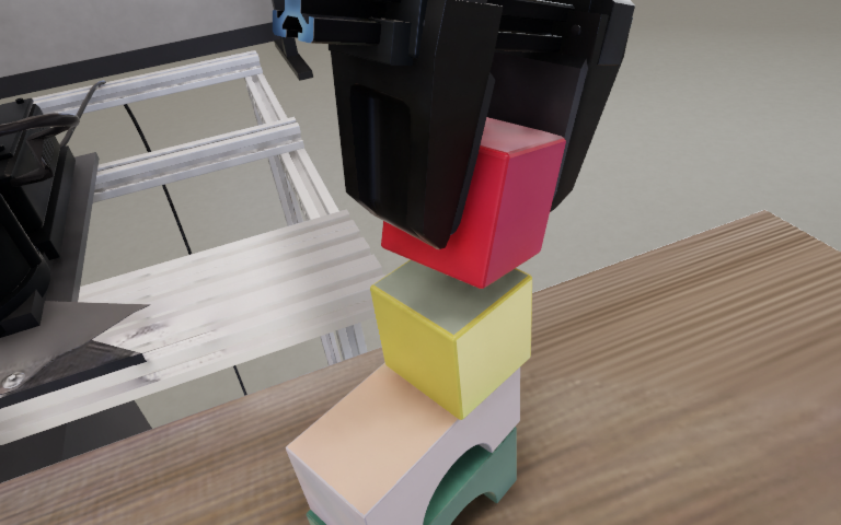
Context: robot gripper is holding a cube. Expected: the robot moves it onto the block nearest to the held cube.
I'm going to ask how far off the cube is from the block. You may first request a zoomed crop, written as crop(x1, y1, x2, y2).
crop(270, 100, 640, 470)
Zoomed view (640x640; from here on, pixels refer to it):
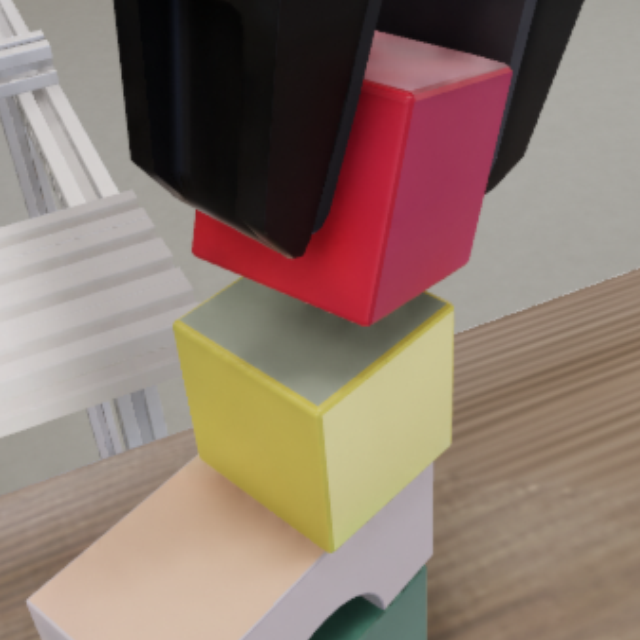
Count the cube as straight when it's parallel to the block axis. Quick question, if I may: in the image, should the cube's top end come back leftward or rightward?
It should come back 13° leftward.
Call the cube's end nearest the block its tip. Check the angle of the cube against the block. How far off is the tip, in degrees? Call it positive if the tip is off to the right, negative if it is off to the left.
-13°
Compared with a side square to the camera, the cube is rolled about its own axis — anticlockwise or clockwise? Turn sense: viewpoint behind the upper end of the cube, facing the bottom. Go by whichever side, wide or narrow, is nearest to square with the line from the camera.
clockwise
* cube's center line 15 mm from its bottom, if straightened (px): (327, 171)
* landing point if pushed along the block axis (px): (336, 298)
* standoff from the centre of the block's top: 6.8 mm
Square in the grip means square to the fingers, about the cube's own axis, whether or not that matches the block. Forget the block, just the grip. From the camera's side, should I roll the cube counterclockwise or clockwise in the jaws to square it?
clockwise
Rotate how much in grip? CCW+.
-9°
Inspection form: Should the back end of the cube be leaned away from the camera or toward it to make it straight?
The back end should be leaned 13° toward the camera.
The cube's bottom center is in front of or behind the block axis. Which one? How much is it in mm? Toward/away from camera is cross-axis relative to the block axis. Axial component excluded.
behind, 2.6 mm
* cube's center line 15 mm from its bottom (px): (350, 161)
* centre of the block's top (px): (311, 311)
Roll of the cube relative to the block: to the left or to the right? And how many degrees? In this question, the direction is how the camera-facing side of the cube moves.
right, 10°
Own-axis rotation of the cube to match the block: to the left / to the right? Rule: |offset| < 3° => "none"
left
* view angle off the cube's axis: 67°
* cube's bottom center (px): (334, 261)
